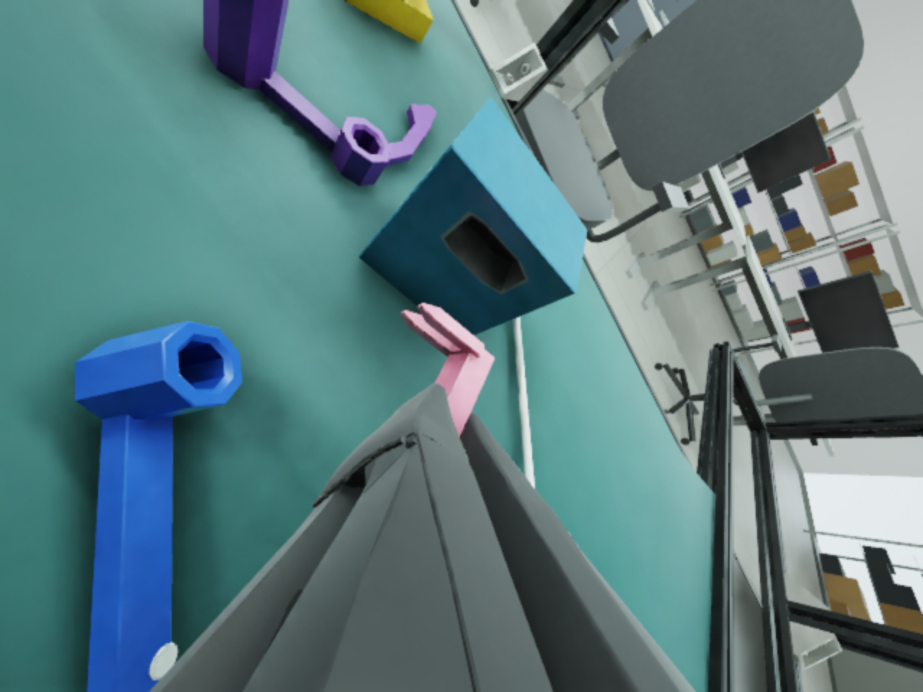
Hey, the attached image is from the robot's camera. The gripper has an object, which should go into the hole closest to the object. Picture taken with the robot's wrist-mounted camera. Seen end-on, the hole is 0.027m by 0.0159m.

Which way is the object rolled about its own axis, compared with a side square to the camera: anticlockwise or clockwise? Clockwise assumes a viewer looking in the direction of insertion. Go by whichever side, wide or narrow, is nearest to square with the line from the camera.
clockwise
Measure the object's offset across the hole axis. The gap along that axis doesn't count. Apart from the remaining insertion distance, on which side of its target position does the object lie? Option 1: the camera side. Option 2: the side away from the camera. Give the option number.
1
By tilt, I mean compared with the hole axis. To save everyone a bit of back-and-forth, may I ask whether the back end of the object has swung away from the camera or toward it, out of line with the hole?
Away
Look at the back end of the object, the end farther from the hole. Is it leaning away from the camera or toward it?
Away
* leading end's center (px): (451, 332)
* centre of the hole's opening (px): (486, 258)
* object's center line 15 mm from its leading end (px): (424, 383)
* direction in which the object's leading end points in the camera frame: [0.42, -0.83, 0.38]
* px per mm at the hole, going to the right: 3.1
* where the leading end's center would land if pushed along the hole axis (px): (487, 252)
